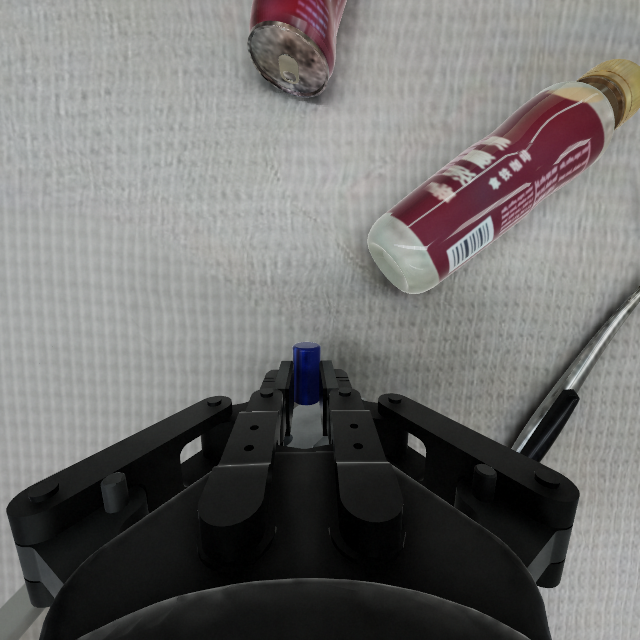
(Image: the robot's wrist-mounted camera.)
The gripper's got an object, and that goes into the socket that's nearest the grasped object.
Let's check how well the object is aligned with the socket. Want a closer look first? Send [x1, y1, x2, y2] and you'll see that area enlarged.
[200, 300, 390, 490]
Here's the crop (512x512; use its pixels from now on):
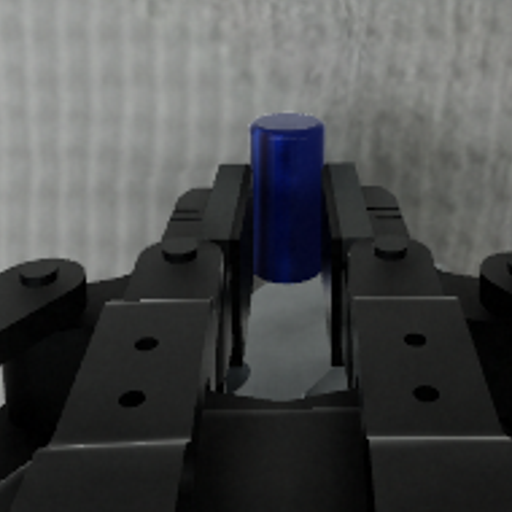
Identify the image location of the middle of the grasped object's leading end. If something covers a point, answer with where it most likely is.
[287, 267]
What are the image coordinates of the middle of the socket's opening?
[201, 382]
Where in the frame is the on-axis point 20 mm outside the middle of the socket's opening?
[180, 284]
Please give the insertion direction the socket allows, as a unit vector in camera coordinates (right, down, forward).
[0.19, 0.98, 0.08]
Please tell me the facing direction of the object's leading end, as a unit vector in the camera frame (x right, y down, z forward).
[-0.01, 0.98, 0.19]
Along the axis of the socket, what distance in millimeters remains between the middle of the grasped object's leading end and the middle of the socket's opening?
17.9 mm
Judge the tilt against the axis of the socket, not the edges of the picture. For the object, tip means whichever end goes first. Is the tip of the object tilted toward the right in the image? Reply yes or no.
no
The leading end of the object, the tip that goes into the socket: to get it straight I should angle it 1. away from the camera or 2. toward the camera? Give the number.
2
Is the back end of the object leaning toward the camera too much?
Yes
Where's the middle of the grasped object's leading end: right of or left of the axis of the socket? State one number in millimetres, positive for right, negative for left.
20.8
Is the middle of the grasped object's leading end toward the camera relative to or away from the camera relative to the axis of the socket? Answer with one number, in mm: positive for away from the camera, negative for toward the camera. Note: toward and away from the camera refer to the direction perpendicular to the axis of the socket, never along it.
0.5
